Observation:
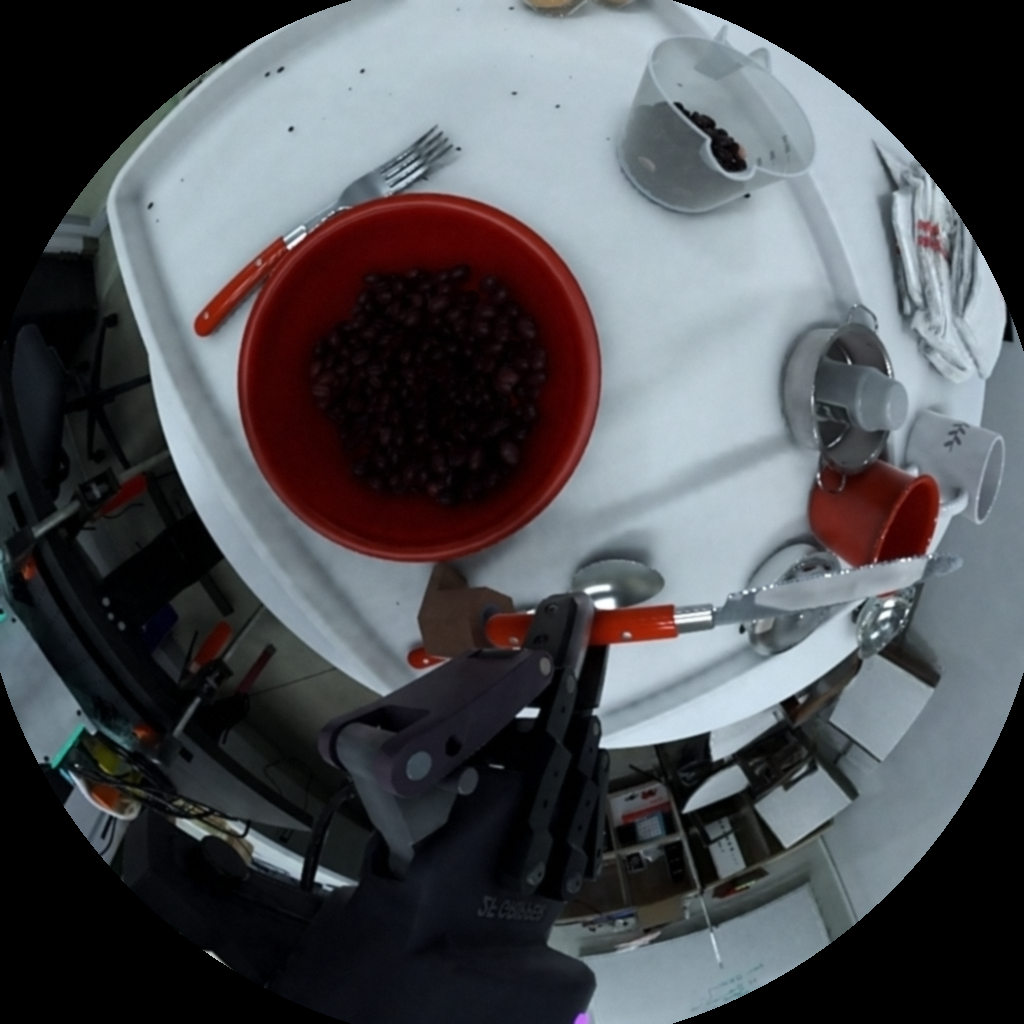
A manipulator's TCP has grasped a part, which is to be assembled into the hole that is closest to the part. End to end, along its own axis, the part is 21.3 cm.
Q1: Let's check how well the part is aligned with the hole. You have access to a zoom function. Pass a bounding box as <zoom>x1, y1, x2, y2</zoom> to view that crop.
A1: <zoom>430, 520, 680, 770</zoom>
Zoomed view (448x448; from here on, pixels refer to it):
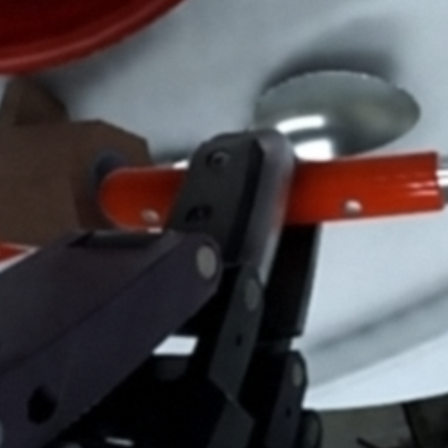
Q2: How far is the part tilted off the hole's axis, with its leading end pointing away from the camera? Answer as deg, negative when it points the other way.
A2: -4
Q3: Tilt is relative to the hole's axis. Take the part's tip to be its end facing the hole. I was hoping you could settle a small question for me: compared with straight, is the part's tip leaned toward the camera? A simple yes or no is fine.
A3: Yes
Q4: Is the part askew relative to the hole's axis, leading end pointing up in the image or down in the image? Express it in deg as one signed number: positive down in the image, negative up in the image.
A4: 0
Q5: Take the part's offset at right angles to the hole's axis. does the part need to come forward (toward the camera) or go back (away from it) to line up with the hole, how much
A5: back, 8.7 mm
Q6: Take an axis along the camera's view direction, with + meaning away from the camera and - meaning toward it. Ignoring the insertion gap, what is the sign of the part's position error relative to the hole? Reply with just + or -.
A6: -
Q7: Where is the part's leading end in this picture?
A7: (105, 199)
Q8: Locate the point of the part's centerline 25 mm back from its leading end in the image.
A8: (187, 198)
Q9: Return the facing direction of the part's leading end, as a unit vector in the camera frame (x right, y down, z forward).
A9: [-0.84, 0.18, 0.51]
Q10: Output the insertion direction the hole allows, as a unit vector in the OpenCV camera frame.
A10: [-0.80, 0.20, 0.57]
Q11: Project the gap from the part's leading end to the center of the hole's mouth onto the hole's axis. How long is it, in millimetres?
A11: 2.6 mm
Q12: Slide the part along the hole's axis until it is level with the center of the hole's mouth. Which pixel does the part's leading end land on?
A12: (97, 199)
